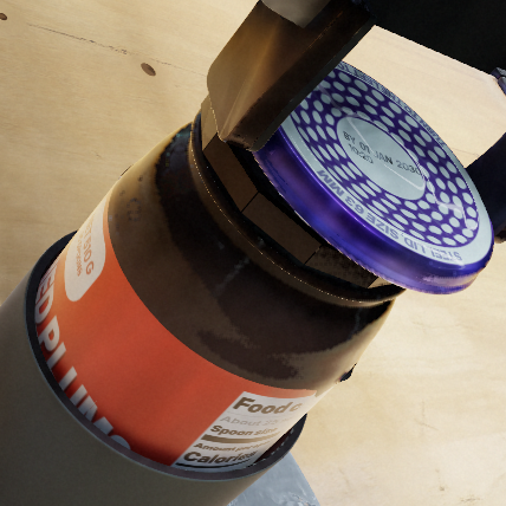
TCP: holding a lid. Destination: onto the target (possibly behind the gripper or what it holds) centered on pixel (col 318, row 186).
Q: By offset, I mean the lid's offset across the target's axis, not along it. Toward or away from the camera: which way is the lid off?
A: Toward the camera
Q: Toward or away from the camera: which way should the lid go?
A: Away from the camera
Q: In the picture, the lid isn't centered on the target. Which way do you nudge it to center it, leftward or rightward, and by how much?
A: Leftward, 6.0 mm
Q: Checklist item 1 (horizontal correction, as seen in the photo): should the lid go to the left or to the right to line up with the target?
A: Left
